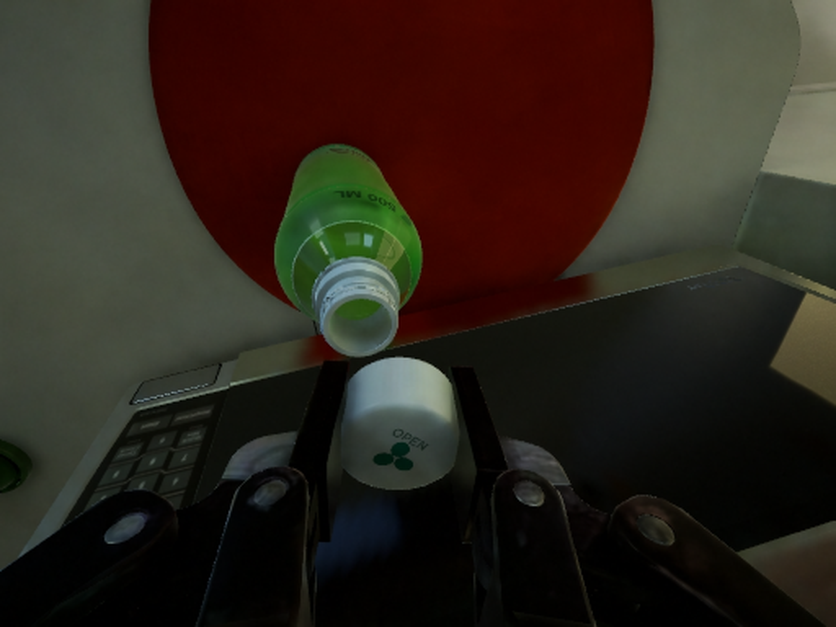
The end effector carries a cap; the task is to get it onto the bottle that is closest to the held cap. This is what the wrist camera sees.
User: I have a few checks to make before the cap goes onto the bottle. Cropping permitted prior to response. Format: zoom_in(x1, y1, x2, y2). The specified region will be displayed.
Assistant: zoom_in(260, 250, 480, 470)
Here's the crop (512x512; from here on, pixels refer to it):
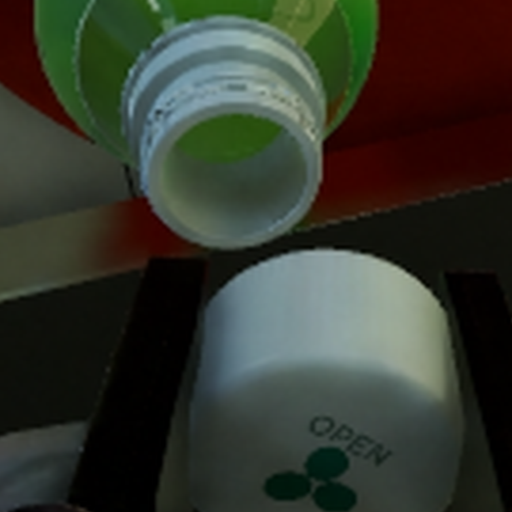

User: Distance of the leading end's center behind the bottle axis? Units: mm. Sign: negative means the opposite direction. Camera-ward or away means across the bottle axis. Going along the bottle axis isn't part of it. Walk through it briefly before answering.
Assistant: Leading end at (324,348), bottle at (235,178)
Gap along the axis ≈ 31.8 mm
Pushed straight on, it lands at (288,199)
Its miss has a component of 30.9 px away from the viewer
Scale that way ≈ 5.81 px/mm
Offset = 30.9 / 5.81 = 5.3 mm
Answer: 5.3

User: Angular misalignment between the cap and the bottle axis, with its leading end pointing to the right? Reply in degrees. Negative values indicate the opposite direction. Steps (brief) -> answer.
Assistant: Leading end at (324,348)
10 mm back along its center line: (323,413)
If it were straight, that would be at (339,412)
The difference has a component of 16.0 px to the left
At about 9.4 px/mm, that's 16.0 / 9.4 = 1.7 mm
Its rear end leans asin(1.7 / 10) = 10° that way, so its leading end points to the right
Answer: 10

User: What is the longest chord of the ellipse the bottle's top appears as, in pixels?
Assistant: 177

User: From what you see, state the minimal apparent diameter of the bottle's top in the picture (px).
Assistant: 147

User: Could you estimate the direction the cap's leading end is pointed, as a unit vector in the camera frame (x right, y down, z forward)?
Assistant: [-0.03, -0.50, 0.87]
